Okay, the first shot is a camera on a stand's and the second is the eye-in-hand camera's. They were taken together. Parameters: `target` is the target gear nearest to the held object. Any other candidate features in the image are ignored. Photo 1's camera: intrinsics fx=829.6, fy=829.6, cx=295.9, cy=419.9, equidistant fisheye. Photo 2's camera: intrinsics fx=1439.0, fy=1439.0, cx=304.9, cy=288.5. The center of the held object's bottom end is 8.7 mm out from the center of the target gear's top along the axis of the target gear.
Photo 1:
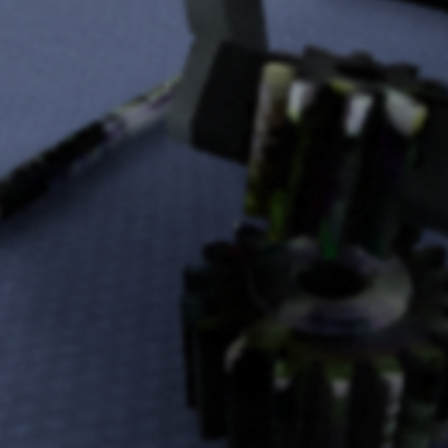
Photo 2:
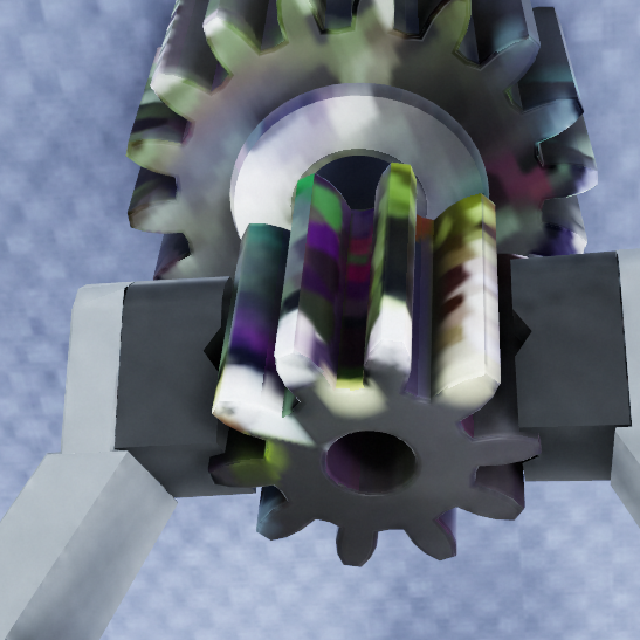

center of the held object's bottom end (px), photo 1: (333,217)
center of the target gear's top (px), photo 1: (331,274)
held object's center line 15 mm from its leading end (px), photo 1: (349,132)
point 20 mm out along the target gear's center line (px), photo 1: (340,168)
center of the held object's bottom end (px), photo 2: (381,279)
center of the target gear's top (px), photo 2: (358,209)
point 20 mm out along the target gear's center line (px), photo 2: (356,316)
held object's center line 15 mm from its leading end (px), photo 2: (375,384)
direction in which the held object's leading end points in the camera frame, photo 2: [0.08, -0.66, 0.75]
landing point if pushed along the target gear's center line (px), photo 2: (381,235)
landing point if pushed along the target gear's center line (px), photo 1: (329,260)

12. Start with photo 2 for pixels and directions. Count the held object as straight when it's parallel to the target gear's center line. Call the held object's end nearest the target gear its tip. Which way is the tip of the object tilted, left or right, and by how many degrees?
Right, 2 degrees

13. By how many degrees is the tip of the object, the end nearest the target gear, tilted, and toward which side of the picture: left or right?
2° to the right

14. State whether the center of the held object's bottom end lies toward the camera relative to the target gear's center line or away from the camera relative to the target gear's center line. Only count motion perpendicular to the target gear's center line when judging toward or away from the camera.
away

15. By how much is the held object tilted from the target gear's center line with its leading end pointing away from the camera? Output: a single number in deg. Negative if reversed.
-8
